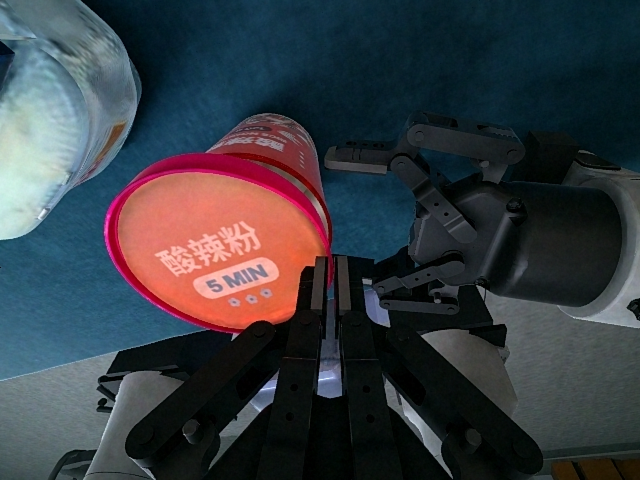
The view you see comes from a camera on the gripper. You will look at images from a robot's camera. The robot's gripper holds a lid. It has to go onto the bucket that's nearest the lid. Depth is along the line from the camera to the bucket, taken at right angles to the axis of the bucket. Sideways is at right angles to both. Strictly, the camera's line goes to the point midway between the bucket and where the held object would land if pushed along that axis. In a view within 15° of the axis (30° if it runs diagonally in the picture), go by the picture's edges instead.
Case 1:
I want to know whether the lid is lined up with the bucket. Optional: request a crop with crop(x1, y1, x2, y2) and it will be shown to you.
crop(60, 40, 430, 410)
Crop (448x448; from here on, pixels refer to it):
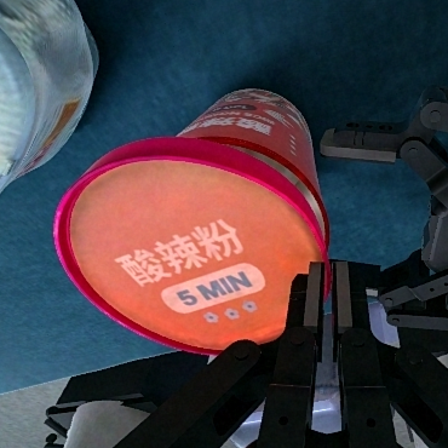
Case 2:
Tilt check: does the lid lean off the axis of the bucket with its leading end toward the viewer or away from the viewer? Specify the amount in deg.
Away, 1 deg
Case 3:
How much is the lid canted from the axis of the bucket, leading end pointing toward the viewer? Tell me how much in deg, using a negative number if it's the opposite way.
-1
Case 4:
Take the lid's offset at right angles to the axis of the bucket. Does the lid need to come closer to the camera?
No.
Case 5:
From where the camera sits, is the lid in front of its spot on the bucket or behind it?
in front
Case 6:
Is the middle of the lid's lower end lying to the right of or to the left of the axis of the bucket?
Left
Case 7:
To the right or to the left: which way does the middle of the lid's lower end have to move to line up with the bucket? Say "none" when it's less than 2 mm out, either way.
Right
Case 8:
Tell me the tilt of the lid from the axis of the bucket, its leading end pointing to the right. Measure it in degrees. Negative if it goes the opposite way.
1
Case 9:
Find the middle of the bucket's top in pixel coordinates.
(227, 237)
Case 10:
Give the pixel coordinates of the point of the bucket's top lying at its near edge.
(259, 148)
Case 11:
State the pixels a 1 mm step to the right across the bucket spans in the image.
1.9
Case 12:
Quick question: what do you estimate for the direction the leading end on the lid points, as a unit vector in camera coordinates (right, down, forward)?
[0.02, -0.62, 0.79]
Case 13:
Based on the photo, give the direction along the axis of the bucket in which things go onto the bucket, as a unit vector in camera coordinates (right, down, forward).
[0.02, -0.63, 0.78]
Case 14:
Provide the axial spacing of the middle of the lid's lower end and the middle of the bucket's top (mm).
24 mm
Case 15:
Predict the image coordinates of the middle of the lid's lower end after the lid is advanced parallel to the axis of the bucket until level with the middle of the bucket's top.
(215, 227)
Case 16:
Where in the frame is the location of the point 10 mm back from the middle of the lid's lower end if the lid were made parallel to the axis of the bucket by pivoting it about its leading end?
(199, 272)
